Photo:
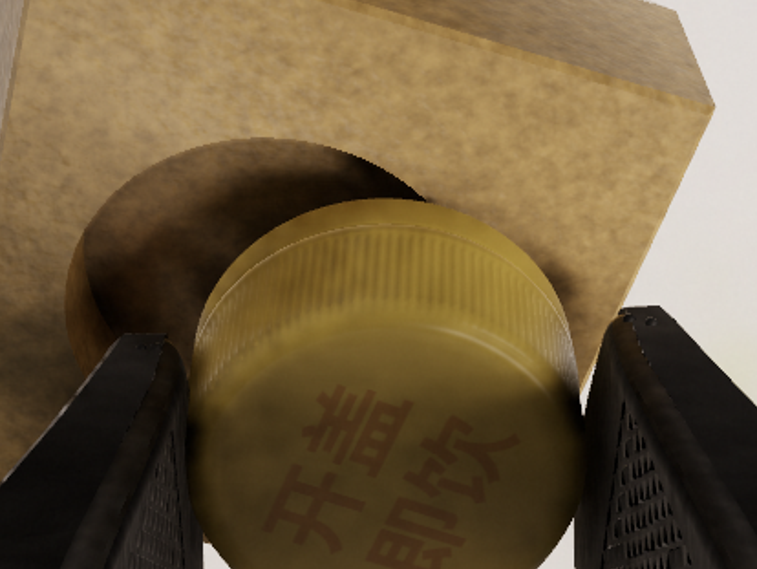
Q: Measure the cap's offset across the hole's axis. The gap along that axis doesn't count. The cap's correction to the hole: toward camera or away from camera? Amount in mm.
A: Toward camera, 1 mm.
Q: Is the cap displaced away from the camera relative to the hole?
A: Yes
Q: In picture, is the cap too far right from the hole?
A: Yes
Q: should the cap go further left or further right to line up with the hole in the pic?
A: further left
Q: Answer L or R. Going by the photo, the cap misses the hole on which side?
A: R
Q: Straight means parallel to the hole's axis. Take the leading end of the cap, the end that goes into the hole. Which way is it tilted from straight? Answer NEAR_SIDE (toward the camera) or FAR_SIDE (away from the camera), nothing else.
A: FAR_SIDE
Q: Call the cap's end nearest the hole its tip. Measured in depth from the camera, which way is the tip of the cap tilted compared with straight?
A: Away from the camera
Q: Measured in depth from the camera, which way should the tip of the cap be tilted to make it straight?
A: Toward the camera
